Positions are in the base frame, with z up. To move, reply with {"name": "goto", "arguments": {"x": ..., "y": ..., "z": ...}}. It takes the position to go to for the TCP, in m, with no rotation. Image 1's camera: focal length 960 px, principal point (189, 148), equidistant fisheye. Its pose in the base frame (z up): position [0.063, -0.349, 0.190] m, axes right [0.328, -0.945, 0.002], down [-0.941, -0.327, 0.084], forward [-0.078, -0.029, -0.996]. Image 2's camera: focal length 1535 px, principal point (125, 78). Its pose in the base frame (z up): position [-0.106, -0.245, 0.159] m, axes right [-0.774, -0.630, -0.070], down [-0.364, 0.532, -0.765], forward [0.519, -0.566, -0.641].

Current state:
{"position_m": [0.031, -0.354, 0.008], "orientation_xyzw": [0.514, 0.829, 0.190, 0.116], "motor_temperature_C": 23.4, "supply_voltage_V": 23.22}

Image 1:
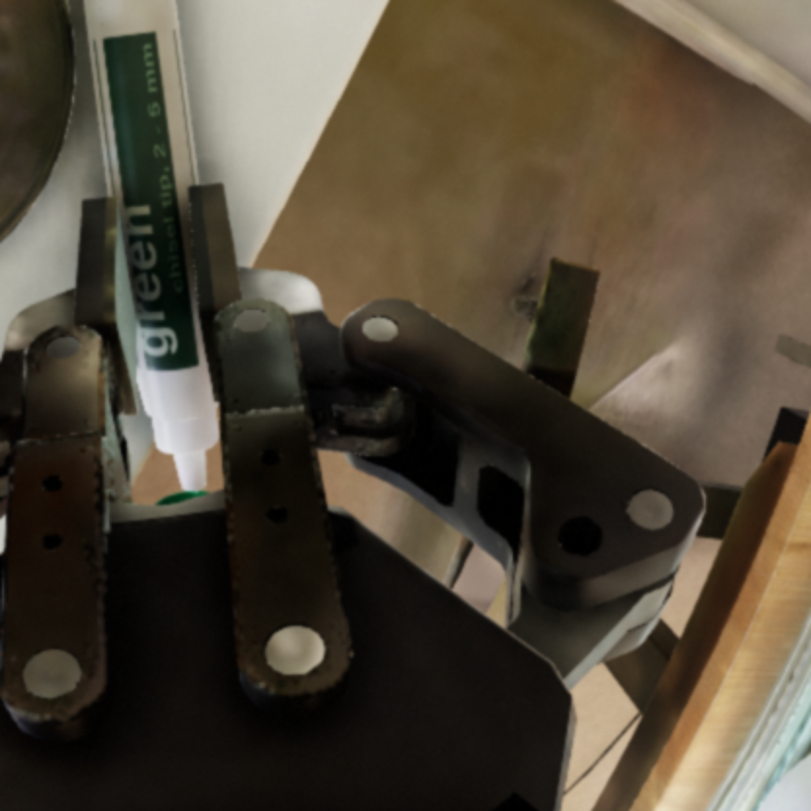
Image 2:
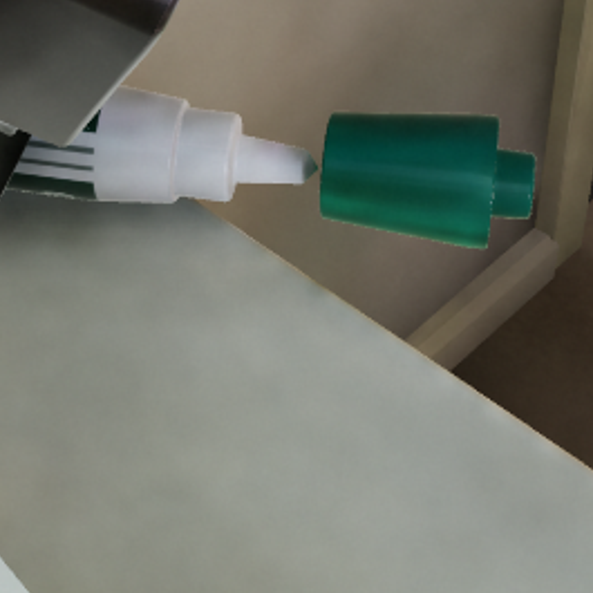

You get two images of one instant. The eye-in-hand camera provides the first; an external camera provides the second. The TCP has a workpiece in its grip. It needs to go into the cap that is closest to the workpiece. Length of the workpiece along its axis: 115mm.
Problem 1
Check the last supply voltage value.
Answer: 23.22 V
